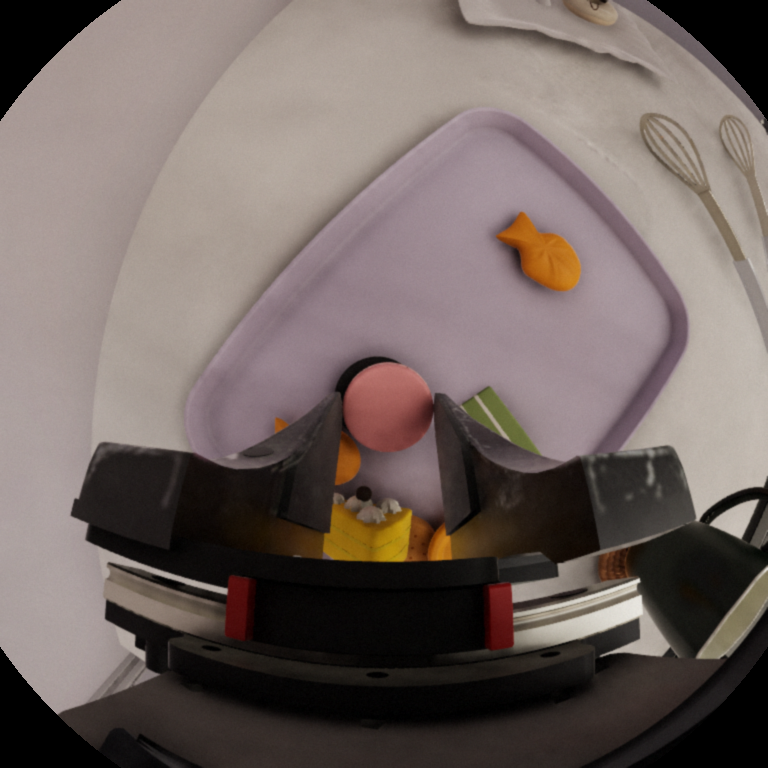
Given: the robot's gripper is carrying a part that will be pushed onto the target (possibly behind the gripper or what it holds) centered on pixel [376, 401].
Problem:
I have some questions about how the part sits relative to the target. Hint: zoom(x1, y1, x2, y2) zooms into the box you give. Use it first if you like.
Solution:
zoom(300, 310, 470, 480)
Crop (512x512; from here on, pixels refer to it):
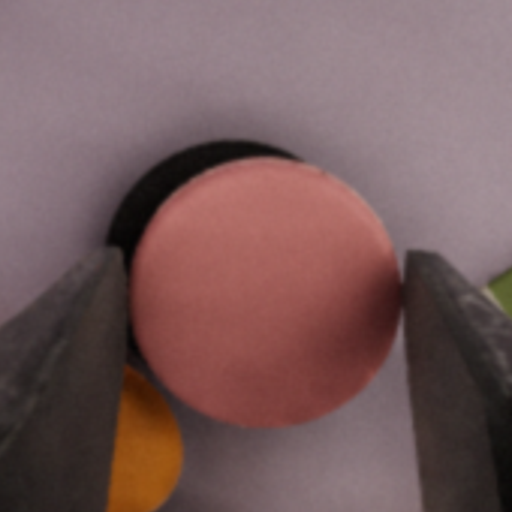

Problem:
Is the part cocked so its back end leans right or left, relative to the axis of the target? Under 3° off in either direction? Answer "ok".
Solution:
ok

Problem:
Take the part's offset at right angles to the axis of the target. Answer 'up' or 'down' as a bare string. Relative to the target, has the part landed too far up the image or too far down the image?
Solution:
down

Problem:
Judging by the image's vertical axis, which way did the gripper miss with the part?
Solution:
Down

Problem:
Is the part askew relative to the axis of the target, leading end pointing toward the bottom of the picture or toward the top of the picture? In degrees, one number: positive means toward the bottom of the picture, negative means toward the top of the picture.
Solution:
-6.3

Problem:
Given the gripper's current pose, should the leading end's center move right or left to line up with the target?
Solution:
left

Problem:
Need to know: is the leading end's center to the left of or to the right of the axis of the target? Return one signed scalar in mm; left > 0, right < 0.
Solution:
-6.2
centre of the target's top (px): (231, 274)
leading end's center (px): (265, 285)
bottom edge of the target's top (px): (232, 403)
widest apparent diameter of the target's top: 264 px
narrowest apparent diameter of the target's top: 256 px
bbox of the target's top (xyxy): [102, 141, 363, 401]
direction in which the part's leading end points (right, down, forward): [0.03, -0.20, 0.98]

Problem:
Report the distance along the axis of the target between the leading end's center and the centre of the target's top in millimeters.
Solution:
Can't tell exactly from nearly end-on: roughly 0 to 17 mm. A side view would settle it.
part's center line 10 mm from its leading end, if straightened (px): (264, 295)
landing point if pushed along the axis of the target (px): (266, 281)
